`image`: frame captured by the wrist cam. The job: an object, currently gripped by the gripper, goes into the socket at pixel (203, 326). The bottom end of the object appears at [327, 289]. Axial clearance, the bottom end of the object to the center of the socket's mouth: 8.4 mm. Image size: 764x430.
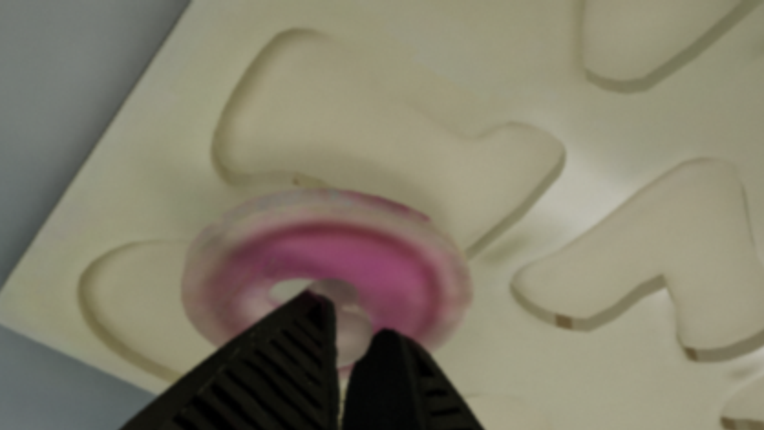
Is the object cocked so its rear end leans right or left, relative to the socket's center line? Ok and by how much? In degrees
10° right

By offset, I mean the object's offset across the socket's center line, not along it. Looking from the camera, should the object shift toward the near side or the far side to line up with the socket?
Far side
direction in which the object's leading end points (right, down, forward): [-0.09, -0.74, 0.66]
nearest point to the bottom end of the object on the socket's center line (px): [193, 363]
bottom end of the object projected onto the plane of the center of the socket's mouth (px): [332, 250]
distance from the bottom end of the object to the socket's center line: 31.5 mm
